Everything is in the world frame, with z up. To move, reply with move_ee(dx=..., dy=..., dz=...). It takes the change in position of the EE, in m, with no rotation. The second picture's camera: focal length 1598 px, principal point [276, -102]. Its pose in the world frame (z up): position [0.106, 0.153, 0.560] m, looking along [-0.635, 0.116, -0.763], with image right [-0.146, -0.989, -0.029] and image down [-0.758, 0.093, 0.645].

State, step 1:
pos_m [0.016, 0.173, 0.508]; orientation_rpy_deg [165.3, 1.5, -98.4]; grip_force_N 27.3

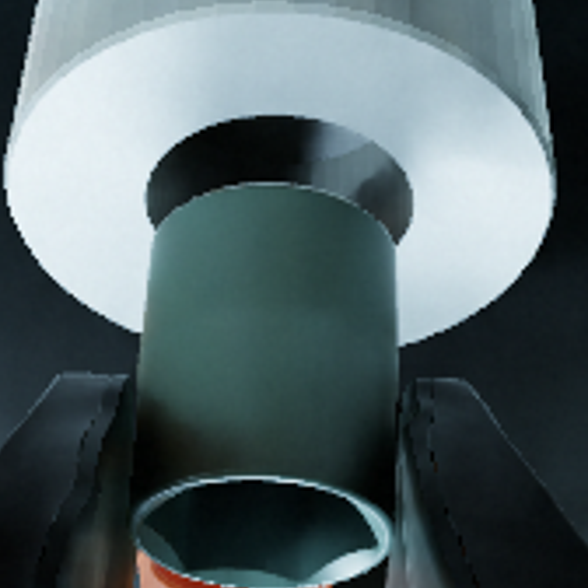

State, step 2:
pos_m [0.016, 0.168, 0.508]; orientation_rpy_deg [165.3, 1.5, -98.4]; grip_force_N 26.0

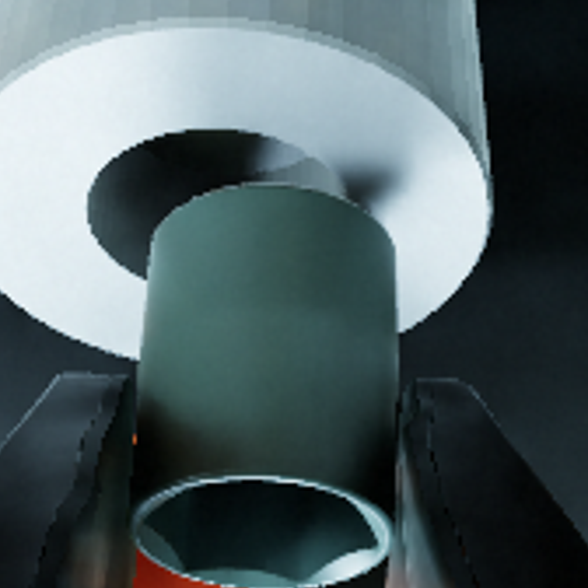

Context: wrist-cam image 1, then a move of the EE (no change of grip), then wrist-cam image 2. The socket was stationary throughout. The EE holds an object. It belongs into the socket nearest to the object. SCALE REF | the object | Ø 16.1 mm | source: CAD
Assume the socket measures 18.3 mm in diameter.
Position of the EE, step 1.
[0.016, 0.173, 0.508]
